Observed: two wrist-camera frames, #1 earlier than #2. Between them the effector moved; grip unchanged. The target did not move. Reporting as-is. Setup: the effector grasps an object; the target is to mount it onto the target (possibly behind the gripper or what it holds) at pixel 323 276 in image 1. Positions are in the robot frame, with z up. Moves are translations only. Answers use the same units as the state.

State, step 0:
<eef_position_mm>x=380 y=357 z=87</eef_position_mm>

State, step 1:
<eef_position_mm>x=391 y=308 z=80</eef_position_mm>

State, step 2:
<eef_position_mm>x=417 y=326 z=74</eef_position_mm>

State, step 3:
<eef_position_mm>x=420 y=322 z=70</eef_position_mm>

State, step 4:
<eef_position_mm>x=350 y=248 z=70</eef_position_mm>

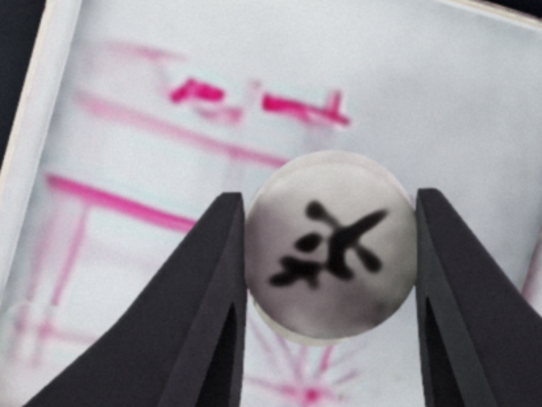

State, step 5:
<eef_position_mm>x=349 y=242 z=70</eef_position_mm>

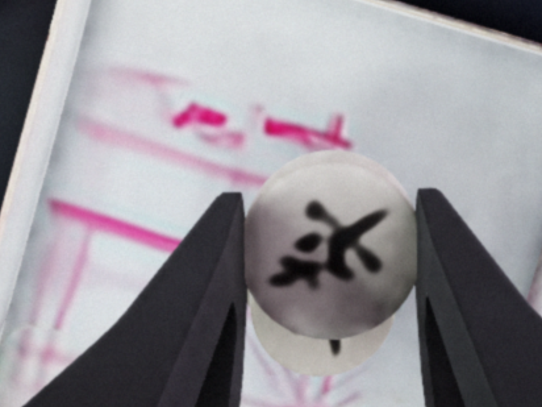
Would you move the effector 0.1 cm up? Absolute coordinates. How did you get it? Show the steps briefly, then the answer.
Now at x=349 y=242 z=70
Move by x=0 y=0 z=1
x: 349 + 0 = 349
y: 242 + 0 = 242
z: 70 + 1 = 71
=> x=349 y=242 z=71
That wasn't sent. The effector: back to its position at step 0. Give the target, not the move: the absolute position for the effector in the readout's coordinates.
x=380 y=357 z=87
